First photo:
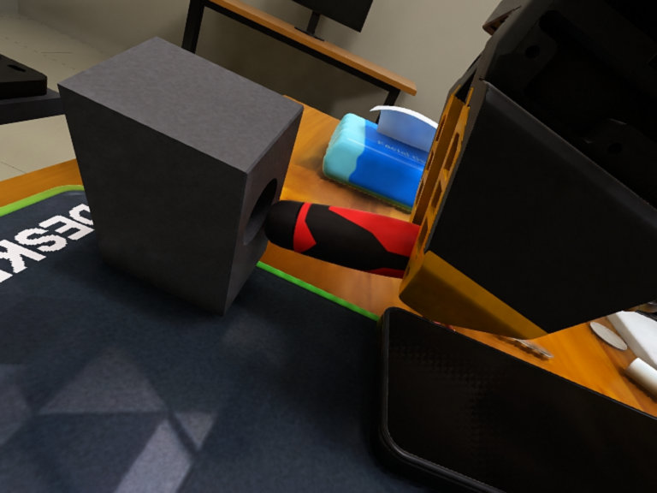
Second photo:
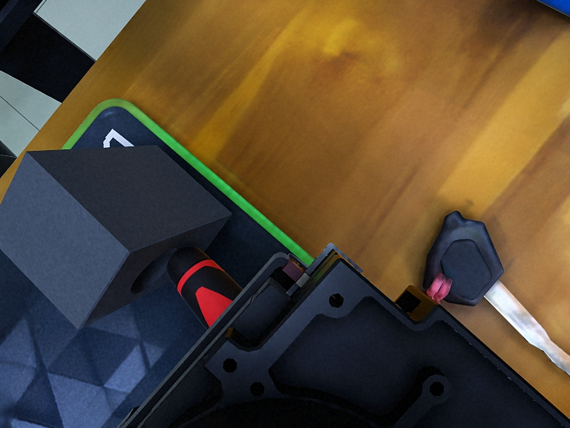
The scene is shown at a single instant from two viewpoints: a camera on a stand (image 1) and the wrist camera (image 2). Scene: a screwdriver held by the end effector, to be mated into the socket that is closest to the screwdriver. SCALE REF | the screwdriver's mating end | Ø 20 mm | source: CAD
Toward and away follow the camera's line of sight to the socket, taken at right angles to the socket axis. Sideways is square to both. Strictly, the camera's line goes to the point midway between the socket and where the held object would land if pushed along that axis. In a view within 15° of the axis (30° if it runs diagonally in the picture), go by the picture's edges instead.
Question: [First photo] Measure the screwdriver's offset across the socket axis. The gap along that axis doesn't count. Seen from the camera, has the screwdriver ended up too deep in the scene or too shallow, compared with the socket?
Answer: Too deep
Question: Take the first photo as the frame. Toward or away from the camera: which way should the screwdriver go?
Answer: Toward the camera
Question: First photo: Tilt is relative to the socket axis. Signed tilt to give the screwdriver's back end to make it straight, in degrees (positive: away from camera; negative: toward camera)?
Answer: +8.0°
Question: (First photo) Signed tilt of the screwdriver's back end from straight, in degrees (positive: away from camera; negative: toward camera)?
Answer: -8.0°
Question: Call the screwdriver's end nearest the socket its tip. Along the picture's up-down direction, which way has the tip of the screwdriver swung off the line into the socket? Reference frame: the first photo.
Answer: Downward
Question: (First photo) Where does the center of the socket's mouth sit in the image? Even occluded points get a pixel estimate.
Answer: (260, 211)
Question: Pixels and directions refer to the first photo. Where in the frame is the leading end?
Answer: (267, 219)
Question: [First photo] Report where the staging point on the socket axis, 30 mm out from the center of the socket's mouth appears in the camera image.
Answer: (343, 250)
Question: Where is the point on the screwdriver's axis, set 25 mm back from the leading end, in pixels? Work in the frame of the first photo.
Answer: (334, 235)
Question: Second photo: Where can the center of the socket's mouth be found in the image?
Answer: (154, 271)
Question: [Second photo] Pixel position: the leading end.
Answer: (177, 254)
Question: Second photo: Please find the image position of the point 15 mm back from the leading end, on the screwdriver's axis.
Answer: (199, 280)
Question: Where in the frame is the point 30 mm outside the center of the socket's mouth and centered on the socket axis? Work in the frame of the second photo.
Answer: (209, 323)
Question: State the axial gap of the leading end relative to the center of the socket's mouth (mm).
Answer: 0.9
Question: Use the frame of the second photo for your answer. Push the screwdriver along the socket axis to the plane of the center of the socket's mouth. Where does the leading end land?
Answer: (176, 253)
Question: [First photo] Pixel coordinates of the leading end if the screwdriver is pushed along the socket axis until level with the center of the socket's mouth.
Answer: (264, 218)
